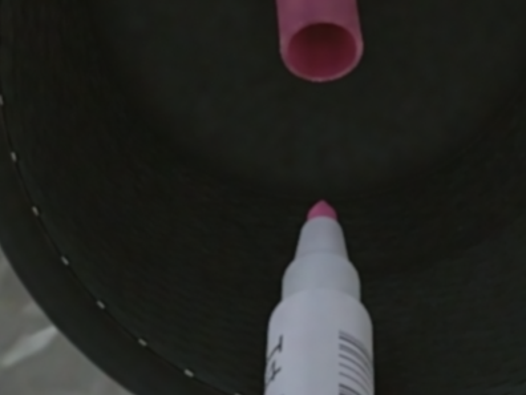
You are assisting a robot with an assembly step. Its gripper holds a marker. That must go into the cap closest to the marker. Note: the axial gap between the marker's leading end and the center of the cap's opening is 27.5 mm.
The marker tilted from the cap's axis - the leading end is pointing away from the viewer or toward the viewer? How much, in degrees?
11° away

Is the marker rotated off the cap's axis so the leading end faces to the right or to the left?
right

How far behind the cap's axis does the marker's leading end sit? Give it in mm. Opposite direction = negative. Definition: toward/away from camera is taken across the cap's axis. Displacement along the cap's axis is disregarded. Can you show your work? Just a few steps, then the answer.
Leading end at (322, 203), cap at (322, 50)
Gap along the axis ≈ 27.5 mm
Pushed straight in, it lands at (307, 60)
Its miss has a component of 8.1 px away from the viewer
Scale that way ≈ 5.91 px/mm
Offset = 8.1 / 5.91 = 1.4 mm
Answer: +1.4

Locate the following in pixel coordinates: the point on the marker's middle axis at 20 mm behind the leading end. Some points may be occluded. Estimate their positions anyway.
(320, 304)

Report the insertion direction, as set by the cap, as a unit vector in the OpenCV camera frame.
[-0.11, -0.65, 0.75]

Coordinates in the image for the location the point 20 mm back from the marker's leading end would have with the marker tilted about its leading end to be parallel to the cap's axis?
(335, 330)
